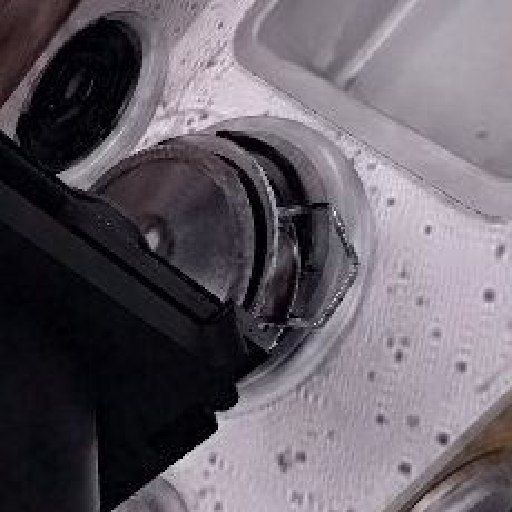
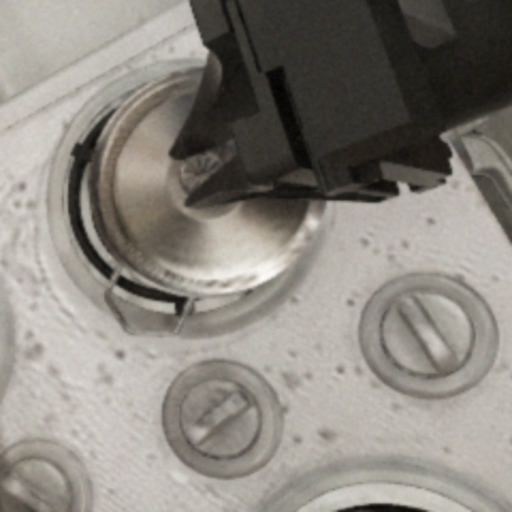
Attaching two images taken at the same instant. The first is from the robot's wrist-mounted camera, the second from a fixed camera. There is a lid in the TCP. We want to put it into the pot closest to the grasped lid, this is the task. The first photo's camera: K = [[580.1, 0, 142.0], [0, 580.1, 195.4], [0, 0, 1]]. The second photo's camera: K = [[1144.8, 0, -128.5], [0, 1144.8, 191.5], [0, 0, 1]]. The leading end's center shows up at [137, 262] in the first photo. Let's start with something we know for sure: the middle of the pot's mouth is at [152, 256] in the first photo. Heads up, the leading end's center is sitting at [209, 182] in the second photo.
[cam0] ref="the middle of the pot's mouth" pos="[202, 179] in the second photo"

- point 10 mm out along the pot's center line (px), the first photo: [134, 246]
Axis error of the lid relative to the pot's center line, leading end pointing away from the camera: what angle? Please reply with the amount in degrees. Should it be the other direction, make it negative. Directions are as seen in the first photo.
3
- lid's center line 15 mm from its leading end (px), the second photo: [203, 175]
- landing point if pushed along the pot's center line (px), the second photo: [212, 185]
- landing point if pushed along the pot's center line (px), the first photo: [148, 268]
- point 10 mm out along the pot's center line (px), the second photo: [198, 176]
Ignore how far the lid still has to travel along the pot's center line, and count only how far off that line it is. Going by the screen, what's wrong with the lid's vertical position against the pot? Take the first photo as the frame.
It's low
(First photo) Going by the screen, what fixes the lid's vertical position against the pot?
Bring it higher
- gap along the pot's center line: 6.4 mm
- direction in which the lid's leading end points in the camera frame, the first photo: [0.62, 0.38, 0.69]
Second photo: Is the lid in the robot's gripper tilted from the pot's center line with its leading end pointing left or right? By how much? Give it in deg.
left, 2 degrees
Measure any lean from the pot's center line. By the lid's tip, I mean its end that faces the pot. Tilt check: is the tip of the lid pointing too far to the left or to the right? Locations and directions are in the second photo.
left
